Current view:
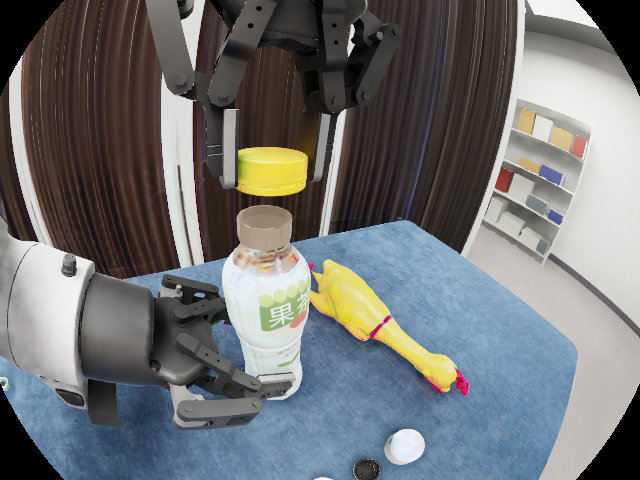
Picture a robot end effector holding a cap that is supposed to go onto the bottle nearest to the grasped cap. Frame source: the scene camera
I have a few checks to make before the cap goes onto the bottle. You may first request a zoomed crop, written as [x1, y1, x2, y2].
[200, 120, 340, 260]
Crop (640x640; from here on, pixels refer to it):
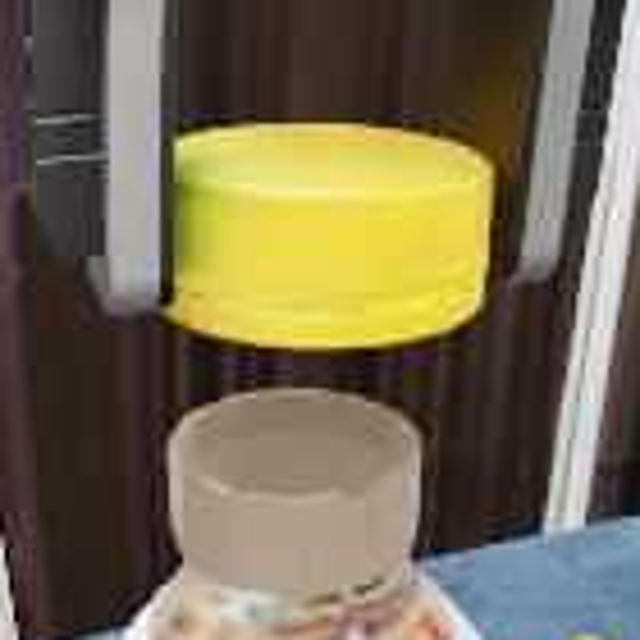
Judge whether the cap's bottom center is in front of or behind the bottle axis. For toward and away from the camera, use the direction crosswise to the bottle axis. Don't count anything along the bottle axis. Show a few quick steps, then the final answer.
Bottom at (316, 290), bottle at (295, 439)
Gap along the axis ≈ 22.7 mm
Pushed straight on, it lands at (311, 460)
Its miss has a component of 21.3 px toward the viewer
Scale that way ≈ 3.5 px/mm
Offset = 21.3 / 3.5 = 6.1 mm
Answer: in front
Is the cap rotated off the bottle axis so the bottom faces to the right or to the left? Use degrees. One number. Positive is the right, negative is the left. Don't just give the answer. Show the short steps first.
Bottom at (316, 290)
10 mm back along its center line: (319, 208)
If it were straight, that would be at (320, 208)
The difference has a component of 0.2 px to the left
At about 8.7 px/mm, that's 0.2 / 8.7 = 0.0 mm
Its top leans asin(0.0 / 10) = 0° that way
Answer: 0
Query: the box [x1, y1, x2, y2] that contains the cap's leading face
[150, 244, 481, 351]
